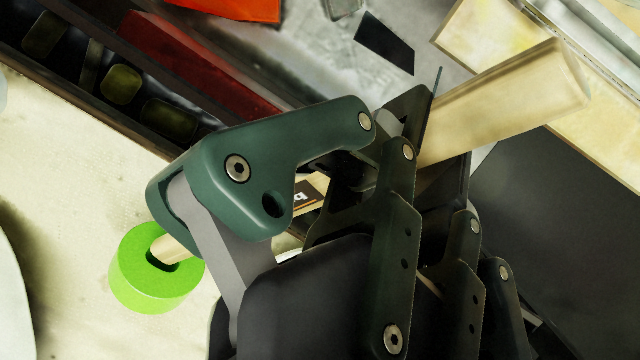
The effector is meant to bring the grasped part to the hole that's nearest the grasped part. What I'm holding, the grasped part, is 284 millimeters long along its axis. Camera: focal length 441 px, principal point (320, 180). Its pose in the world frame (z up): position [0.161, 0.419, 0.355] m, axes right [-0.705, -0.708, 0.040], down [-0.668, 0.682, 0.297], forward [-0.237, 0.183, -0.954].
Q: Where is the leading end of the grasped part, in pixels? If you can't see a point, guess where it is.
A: (164, 251)
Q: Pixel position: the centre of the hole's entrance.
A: (163, 257)
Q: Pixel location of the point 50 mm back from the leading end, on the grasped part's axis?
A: (197, 236)
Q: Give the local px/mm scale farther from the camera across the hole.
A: 1.2
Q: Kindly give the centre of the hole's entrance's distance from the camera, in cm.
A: 35.2 cm
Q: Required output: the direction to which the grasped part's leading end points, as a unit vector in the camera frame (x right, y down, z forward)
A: [-0.67, 0.30, 0.68]
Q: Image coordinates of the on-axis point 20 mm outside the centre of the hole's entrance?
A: (172, 244)
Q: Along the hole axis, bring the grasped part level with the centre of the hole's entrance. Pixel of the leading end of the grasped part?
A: (162, 254)
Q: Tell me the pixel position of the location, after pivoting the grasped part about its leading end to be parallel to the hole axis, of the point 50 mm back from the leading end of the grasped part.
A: (187, 216)
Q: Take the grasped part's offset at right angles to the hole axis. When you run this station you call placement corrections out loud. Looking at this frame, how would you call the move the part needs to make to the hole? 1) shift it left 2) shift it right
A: 2
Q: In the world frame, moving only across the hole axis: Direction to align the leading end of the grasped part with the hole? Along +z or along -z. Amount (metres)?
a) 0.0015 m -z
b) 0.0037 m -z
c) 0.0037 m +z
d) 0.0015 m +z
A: d
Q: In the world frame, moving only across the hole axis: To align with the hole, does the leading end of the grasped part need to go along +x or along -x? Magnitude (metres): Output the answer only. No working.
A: -x, 0.0021 m
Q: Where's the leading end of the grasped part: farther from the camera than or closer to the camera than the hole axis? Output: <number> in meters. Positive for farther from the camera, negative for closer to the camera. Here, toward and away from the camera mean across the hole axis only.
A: 0.0017
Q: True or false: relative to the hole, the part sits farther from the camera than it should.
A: True
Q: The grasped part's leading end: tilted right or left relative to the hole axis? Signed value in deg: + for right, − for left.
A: -15
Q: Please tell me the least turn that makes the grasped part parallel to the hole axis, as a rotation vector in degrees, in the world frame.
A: [9, 8, 13]
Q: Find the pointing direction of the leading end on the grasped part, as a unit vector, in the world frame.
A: [0.11, 0.80, -0.58]
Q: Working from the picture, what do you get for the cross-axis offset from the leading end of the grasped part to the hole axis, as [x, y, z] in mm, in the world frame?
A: [-2.1, 0.4, 1.5]
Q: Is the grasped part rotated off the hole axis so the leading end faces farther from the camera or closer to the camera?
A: Farther
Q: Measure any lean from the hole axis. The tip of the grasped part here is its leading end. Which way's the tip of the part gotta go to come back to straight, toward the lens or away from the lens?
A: Toward
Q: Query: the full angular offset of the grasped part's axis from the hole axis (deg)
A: 18°
